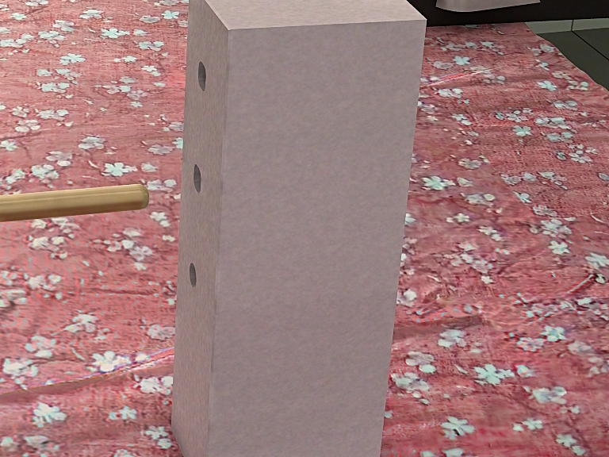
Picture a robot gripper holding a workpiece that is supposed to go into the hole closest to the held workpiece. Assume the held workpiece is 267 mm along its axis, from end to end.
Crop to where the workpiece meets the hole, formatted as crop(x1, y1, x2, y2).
crop(30, 70, 250, 290)
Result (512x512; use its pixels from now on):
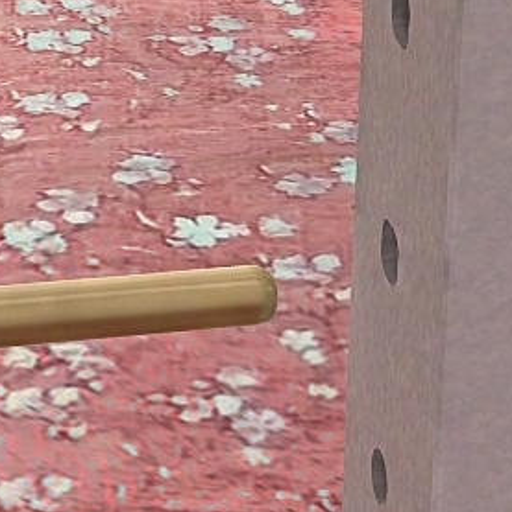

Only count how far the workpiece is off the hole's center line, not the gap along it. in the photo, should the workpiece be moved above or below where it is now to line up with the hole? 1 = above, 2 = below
1

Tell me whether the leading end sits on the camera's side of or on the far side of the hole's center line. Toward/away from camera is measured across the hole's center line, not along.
far side

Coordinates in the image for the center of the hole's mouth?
[389, 253]

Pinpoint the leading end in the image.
[275, 293]

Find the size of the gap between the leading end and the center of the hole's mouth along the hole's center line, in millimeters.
14.5 mm

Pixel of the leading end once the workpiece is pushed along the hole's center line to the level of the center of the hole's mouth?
[388, 284]

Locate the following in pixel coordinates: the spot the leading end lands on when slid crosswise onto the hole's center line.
[276, 262]
